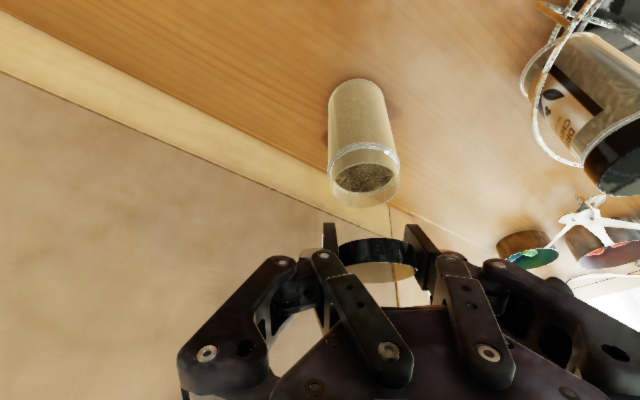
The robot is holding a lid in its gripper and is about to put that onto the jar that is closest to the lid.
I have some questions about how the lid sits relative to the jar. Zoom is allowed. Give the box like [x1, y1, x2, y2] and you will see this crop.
[280, 150, 450, 320]
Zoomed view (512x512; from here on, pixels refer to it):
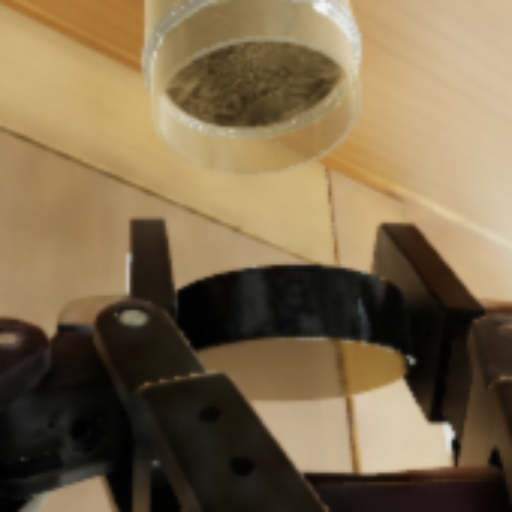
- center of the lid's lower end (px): (281, 309)
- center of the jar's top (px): (255, 113)
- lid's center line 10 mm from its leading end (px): (285, 361)
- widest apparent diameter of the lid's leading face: 242 px
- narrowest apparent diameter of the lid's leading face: 80 px
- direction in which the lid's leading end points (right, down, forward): [0.02, -0.86, 0.50]
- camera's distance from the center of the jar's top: 16.2 cm
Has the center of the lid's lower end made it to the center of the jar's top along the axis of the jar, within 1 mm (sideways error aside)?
no
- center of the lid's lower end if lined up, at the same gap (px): (269, 244)
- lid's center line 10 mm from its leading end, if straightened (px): (286, 357)
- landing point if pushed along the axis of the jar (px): (266, 183)
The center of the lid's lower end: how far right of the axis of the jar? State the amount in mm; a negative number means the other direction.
0.7
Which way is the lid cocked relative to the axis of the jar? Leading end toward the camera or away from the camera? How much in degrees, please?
toward, 10 degrees
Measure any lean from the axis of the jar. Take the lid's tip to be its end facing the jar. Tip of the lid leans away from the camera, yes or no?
No
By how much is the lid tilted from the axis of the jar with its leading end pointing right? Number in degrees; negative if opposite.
1
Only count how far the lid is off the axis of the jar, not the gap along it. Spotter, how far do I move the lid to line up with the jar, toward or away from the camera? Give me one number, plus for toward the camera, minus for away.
+22.6 mm
